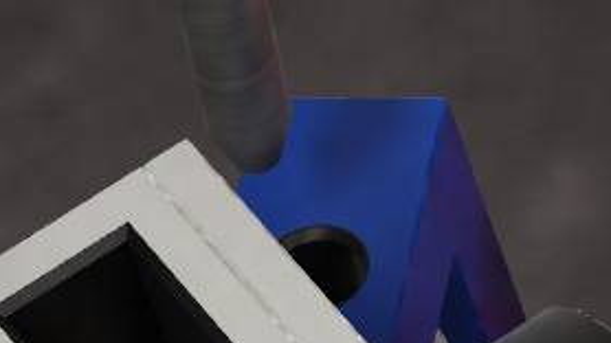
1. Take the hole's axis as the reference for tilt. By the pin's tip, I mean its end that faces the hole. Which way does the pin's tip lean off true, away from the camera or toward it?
Away
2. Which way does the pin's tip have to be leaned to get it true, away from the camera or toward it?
Toward
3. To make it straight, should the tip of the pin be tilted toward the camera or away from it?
The tip should be tilted 2.8° toward the camera.
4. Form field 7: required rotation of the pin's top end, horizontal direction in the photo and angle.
Left, 5.1°
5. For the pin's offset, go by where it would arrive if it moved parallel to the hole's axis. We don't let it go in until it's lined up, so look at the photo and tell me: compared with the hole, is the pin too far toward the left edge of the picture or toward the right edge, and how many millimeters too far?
Toward the left edge, 0.9 mm
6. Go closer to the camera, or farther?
Closer.
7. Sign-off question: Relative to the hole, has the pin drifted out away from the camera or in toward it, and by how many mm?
Out away from the camera, 3.0 mm
